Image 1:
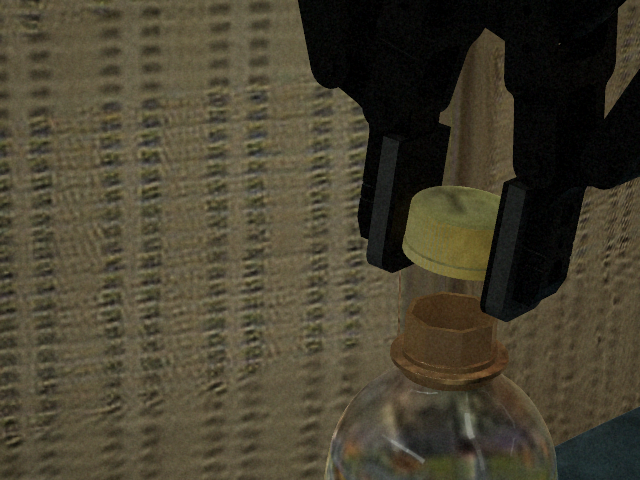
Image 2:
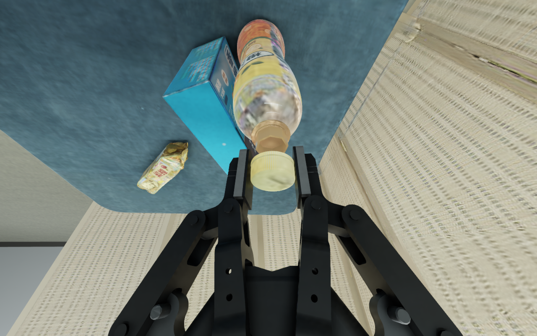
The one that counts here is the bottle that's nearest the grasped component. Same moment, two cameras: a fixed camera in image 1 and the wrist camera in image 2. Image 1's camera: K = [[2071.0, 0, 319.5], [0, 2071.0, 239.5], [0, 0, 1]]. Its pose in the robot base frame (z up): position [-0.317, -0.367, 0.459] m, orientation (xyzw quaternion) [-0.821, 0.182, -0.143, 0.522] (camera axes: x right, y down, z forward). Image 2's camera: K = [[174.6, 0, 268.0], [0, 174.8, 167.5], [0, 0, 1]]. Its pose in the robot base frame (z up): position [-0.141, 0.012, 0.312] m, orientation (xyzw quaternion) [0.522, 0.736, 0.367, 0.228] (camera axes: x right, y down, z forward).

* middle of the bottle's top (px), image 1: (452, 311)
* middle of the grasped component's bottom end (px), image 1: (459, 256)
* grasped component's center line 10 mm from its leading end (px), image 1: (465, 221)
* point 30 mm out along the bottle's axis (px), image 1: (460, 208)
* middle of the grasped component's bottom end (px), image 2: (272, 164)
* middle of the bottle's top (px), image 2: (271, 147)
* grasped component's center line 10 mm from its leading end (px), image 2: (272, 176)
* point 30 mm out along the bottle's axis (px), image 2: (274, 180)
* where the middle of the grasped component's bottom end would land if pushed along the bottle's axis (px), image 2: (271, 148)
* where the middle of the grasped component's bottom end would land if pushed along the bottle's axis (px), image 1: (455, 311)
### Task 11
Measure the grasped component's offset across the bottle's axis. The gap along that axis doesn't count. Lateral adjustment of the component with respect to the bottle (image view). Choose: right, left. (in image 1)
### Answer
Left
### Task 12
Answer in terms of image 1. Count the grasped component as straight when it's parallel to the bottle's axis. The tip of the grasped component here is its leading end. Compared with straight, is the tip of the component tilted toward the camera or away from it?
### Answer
The tip is tilted 2° toward the camera.
